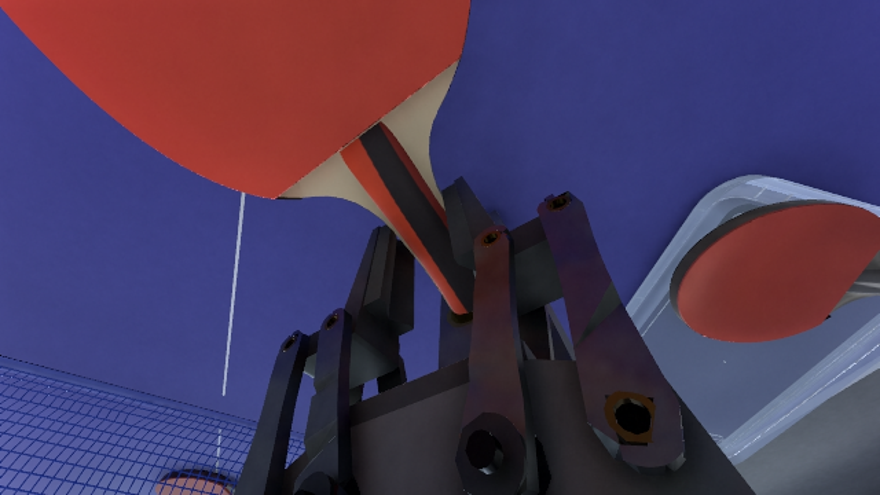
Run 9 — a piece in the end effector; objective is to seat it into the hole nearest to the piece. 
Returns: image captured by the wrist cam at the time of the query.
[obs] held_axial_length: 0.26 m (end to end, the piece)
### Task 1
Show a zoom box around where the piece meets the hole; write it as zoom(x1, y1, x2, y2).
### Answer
zoom(320, 70, 580, 330)
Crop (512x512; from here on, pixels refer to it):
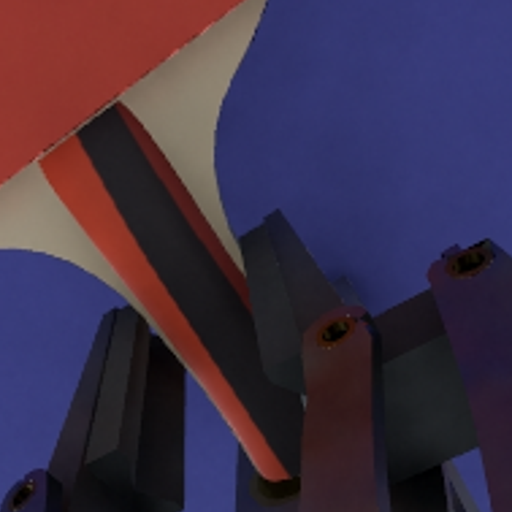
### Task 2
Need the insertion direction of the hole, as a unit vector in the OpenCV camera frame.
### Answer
[0.57, 0.74, 0.34]
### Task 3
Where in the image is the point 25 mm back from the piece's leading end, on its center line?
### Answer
(265, 383)
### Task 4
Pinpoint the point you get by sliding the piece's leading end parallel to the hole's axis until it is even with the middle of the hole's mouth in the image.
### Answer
(317, 454)
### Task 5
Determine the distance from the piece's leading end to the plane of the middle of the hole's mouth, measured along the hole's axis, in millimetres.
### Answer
5 mm
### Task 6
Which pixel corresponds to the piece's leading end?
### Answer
(308, 443)
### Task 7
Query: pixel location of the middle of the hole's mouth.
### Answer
(308, 457)
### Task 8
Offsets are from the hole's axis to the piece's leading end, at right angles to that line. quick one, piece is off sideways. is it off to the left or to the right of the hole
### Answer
to the right
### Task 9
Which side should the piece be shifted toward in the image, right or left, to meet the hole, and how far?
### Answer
Left, 3 mm
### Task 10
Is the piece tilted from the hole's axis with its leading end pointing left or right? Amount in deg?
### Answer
Left, 1°
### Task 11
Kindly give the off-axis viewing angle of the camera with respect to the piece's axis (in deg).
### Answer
53°
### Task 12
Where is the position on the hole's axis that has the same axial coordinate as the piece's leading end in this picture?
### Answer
(299, 446)
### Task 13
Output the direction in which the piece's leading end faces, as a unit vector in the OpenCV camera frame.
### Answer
[0.54, 0.73, 0.41]
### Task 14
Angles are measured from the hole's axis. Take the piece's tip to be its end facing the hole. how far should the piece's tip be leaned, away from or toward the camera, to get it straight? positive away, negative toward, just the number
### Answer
-4°
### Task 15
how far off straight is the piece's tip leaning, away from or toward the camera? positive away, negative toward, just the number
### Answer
+4°
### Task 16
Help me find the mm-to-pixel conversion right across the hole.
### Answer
3.3
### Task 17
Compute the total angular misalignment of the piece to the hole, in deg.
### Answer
4°
